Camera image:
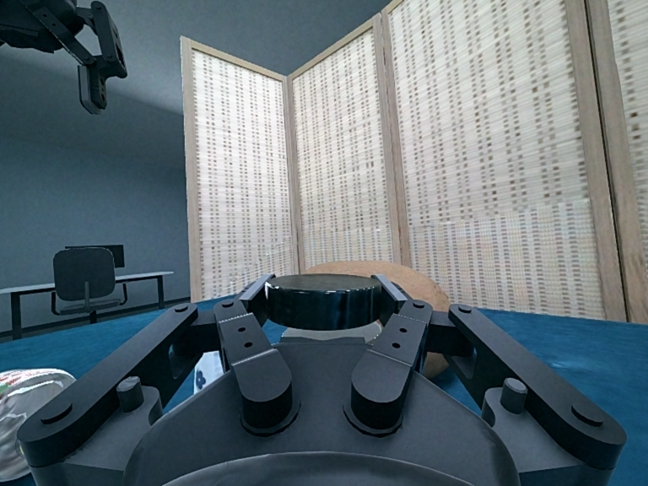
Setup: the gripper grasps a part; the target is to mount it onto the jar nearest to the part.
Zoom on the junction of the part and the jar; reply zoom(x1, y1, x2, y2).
zoom(220, 240, 410, 430)
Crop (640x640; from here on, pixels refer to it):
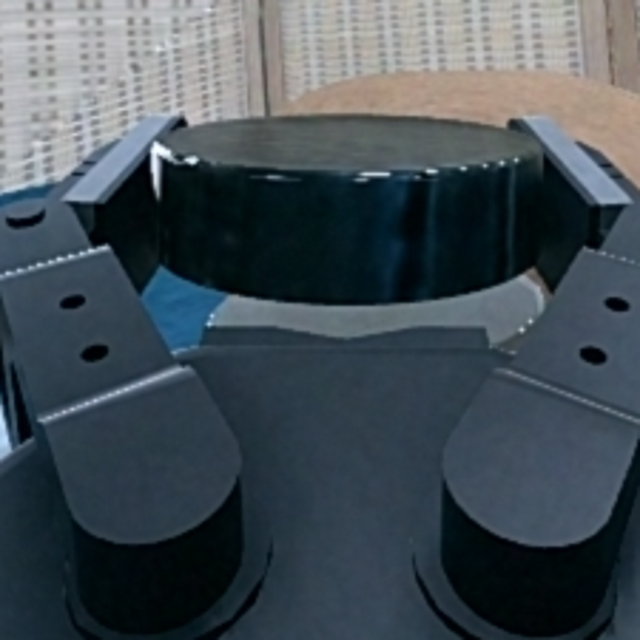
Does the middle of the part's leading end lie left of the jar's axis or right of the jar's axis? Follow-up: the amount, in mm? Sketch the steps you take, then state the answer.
Lower end at (346, 237), jar at (374, 298)
Gap along the axis ≈ 11.8 mm
Pushed straight on, it lands at (352, 306)
Its miss has a component of 22.5 px left
Scale that way ≈ 5.81 px/mm
Offset = 22.5 / 5.81 = 3.9 mm
So: left, 3.9 mm
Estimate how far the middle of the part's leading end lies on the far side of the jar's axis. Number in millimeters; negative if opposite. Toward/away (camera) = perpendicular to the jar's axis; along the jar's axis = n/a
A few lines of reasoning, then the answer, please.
Lower end at (346, 237), jar at (374, 298)
Gap along the axis ≈ 11.8 mm
Pushed straight on, it lands at (352, 306)
Its miss has a component of 5.8 px closer to the camera
Scale that way ≈ 2.0 px/mm
Offset = 5.8 / 2.0 = 2.9 mm
So: -2.9
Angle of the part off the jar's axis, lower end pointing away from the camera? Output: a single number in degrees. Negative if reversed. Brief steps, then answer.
If it were straight, the part would be seen about 76° from end-on
It's seen about 74° from end-on
Its top leans 76 - 74 = 2° closer to the camera, so its lower end points farther from the camera
So: 2
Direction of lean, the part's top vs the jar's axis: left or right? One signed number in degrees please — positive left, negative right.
-5
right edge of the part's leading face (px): (535, 237)
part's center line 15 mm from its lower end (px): (347, 149)
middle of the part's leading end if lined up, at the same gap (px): (368, 230)
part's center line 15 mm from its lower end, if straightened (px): (339, 149)
